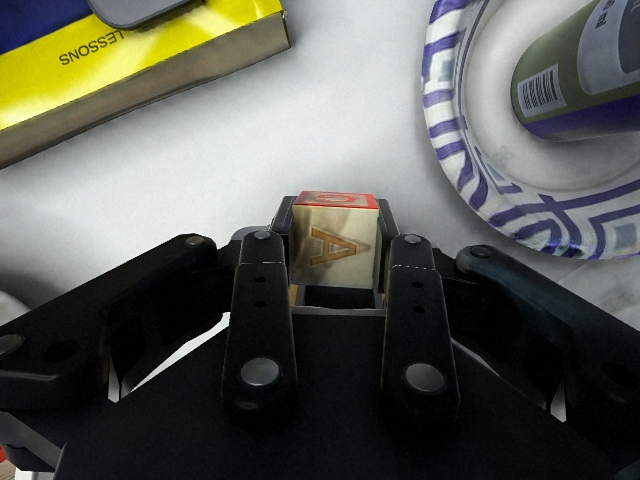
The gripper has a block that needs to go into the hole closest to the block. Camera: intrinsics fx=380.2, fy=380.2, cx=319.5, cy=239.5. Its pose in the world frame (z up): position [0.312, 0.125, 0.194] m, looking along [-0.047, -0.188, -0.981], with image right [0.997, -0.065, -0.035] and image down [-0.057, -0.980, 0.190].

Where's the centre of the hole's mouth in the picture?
(339, 308)
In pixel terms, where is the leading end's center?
(332, 272)
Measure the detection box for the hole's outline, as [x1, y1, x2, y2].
[298, 282, 378, 337]
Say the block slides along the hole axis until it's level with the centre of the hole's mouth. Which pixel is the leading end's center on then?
(330, 303)
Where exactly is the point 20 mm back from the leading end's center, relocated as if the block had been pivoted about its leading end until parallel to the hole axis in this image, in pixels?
(335, 230)
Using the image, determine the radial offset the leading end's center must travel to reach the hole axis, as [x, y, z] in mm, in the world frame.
[3.8, -1.3, 2.1]
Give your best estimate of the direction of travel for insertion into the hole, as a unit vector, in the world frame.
[-0.12, -0.93, -0.36]
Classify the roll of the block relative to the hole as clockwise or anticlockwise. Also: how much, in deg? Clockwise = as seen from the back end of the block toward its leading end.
1° clockwise
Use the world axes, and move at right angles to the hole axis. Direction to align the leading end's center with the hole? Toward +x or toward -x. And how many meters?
0.0038 m +x
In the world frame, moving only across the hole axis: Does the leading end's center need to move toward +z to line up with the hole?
Yes
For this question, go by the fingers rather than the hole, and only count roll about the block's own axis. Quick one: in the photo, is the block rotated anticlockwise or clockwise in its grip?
It's rotated clockwise in its grip.
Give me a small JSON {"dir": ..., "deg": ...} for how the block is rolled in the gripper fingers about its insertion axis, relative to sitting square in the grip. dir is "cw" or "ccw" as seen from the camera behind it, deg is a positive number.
{"dir": "cw", "deg": 2}
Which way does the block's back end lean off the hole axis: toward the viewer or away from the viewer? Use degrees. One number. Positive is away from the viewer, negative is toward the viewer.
15
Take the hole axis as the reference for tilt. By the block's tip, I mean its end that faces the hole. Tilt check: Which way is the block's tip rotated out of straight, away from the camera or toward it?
The tip is rotated 15° toward the camera.
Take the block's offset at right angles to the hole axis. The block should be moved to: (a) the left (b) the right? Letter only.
b
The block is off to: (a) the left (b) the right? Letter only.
a
